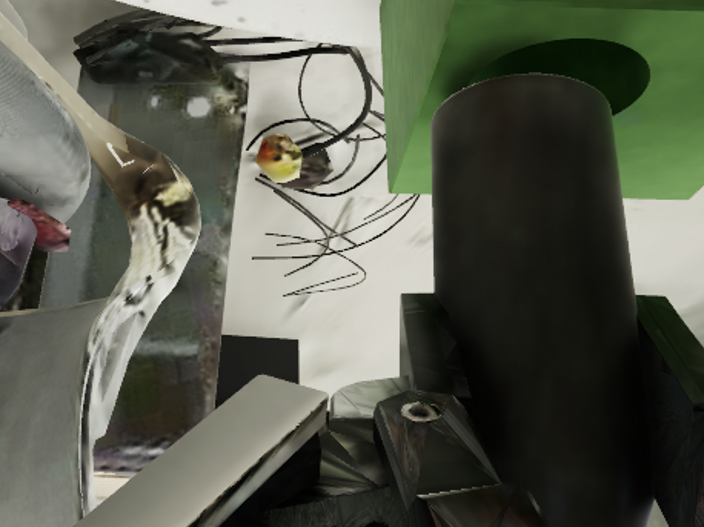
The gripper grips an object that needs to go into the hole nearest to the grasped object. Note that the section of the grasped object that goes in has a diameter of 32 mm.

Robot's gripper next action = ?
Move the object 7.0 mm right and 3.2 mm away from the camera. Then slide it straight in.
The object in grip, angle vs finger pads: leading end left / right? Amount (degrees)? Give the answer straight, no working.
0.4° right
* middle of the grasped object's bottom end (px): [518, 117]
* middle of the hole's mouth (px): [555, 90]
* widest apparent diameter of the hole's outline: 187 px
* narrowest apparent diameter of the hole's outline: 91 px
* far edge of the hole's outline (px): [559, 132]
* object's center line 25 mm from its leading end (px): [528, 246]
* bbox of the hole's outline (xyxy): [465, 38, 650, 133]
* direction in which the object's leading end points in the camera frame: [0.03, -0.91, 0.40]
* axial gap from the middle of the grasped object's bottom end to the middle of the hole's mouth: 6.5 mm
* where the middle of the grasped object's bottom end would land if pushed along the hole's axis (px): [515, 87]
